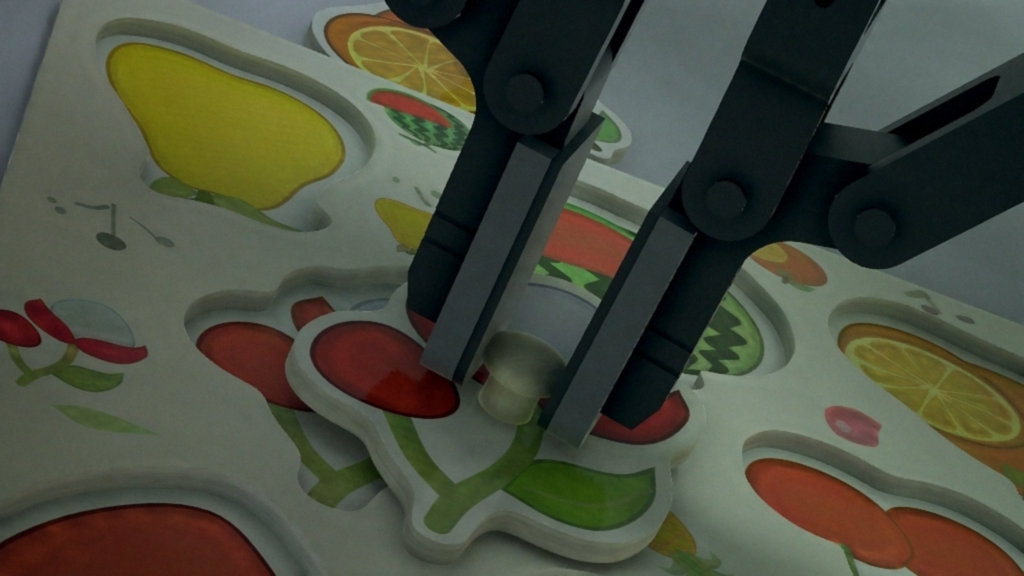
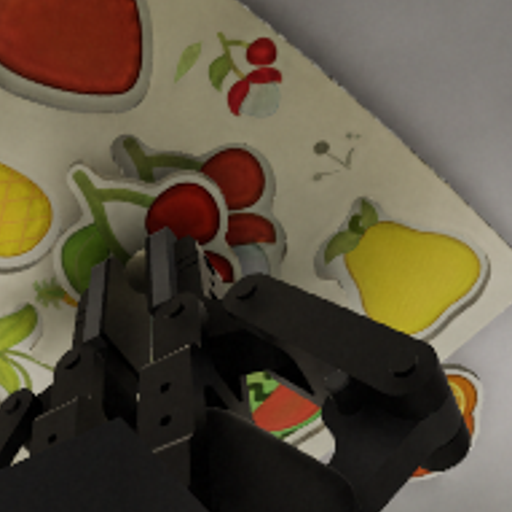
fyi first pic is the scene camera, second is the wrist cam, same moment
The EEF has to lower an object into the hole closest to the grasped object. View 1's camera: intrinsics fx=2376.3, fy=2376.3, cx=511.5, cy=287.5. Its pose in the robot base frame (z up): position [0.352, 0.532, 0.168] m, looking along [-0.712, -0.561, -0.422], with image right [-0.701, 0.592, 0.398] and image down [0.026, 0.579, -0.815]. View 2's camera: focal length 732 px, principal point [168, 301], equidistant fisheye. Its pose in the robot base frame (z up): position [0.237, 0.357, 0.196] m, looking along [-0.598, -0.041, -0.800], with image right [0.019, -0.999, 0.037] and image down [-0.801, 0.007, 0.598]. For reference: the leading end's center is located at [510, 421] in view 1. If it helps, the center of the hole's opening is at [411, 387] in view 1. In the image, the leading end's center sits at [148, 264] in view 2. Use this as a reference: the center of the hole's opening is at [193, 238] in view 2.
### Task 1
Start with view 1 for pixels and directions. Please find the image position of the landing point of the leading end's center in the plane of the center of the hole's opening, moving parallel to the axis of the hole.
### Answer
[500, 441]

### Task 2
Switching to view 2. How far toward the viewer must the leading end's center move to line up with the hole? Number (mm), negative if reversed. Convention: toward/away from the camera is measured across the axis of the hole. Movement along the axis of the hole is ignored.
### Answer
6

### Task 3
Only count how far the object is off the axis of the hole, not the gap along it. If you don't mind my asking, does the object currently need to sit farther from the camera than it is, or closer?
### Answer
closer

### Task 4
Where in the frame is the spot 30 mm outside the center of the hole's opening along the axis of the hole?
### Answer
[200, 297]

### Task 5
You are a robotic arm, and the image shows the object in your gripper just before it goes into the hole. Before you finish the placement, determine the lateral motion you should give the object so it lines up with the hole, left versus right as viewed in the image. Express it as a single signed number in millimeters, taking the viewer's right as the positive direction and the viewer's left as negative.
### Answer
+14 mm

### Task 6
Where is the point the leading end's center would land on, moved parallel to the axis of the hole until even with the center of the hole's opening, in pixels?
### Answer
[148, 257]

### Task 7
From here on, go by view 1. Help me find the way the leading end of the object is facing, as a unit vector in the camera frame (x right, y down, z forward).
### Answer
[-0.38, 0.79, 0.49]

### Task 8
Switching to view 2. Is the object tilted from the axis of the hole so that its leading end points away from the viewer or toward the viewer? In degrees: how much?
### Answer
4 degrees away

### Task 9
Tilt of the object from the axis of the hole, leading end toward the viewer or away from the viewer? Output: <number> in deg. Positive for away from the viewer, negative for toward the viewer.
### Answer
4

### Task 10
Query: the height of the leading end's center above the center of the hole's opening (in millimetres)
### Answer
4

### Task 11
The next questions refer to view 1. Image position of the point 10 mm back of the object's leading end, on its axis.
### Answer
[538, 367]
